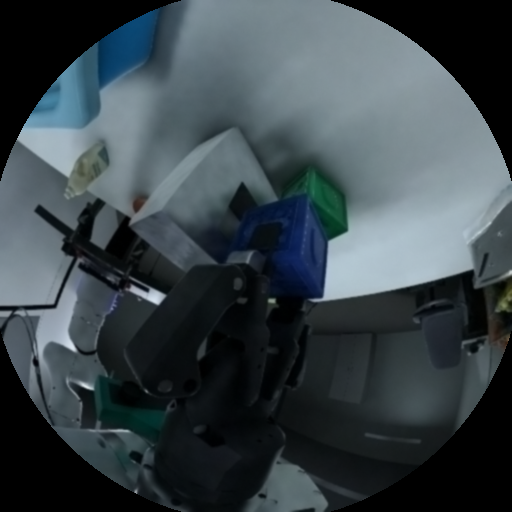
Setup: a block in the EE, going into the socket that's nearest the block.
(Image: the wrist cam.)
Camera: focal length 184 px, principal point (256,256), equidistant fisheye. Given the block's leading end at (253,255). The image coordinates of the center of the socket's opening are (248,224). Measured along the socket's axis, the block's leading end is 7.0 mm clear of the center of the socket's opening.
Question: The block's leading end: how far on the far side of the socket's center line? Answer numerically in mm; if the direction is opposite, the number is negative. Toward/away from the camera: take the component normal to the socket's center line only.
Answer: -6.6
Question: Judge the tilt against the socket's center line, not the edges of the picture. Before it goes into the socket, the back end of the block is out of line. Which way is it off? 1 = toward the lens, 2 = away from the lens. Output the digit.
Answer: 1
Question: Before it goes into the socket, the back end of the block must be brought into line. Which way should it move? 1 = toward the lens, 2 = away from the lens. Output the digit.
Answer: 2
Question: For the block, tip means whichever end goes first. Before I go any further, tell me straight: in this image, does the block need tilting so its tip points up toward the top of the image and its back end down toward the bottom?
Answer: Yes
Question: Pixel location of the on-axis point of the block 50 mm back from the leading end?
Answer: (313,249)
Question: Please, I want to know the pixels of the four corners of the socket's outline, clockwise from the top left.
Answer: (242,180), (268,222), (254,268), (217,227)
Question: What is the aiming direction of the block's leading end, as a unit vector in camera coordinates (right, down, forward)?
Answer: [-0.81, 0.09, 0.58]
